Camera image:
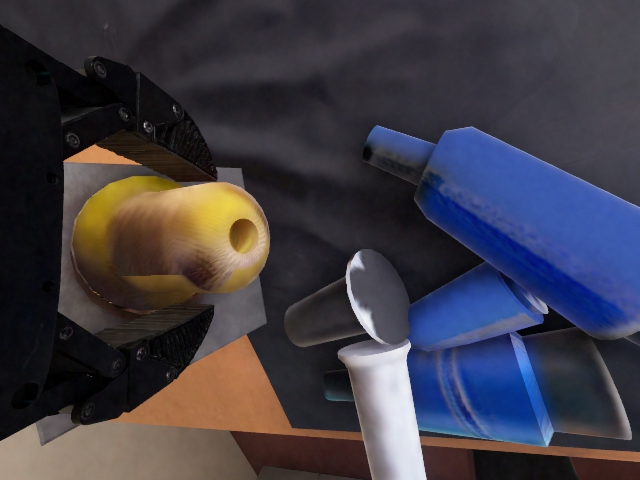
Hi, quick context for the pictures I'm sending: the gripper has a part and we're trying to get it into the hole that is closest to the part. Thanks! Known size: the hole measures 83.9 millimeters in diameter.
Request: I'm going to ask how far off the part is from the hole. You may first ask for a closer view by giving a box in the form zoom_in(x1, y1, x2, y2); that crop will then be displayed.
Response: zoom_in(0, 100, 350, 450)
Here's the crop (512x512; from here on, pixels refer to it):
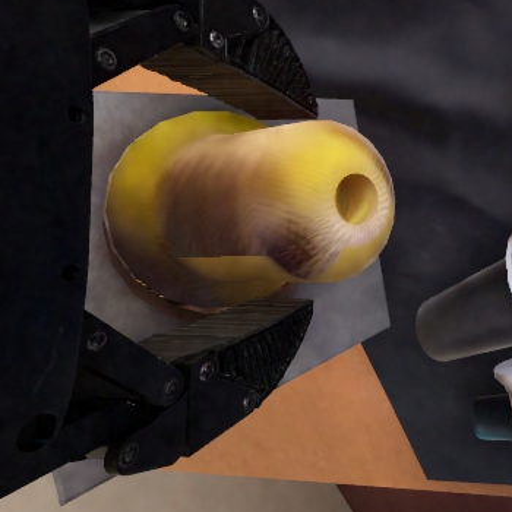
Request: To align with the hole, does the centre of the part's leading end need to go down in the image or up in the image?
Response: down
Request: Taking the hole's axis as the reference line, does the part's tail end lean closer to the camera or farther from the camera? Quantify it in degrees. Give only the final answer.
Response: 1.0° closer
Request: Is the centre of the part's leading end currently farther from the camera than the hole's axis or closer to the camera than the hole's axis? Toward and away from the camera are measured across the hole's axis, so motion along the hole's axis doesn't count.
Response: closer
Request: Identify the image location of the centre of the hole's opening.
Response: (233, 220)
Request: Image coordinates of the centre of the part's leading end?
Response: (228, 209)
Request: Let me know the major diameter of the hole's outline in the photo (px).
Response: 197
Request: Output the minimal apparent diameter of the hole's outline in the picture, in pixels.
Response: 183
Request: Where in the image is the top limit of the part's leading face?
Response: (221, 112)
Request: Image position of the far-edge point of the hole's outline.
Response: (314, 214)
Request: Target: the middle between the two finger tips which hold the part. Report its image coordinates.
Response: (296, 208)
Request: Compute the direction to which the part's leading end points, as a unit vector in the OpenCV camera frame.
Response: [-0.79, 0.04, 0.61]
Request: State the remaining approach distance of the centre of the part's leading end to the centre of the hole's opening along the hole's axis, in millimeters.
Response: 11.3 mm
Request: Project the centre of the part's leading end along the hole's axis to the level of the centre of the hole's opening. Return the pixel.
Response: (217, 210)
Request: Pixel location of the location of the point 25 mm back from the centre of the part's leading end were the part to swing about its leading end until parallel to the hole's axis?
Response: (256, 206)
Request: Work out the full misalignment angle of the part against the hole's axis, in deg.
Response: 1.0
